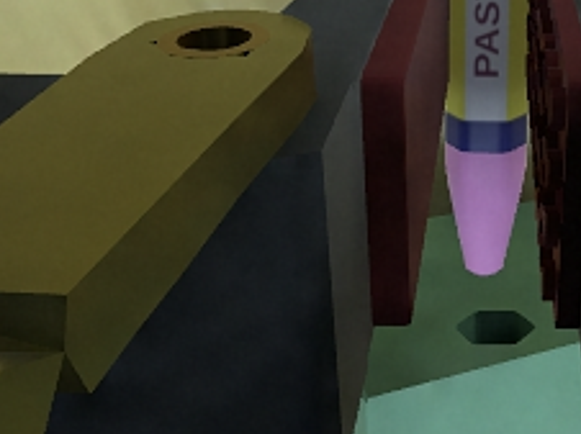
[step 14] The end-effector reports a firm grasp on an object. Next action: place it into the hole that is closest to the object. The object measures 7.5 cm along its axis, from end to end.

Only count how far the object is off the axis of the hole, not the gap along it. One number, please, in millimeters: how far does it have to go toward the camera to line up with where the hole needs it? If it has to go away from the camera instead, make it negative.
-7 mm

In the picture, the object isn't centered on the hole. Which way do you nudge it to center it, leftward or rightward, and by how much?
Rightward, 2 mm

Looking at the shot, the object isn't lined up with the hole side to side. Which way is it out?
Left

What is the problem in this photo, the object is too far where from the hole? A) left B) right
A

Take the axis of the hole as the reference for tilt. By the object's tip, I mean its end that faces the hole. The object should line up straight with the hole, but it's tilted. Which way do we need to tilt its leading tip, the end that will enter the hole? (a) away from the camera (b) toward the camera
b
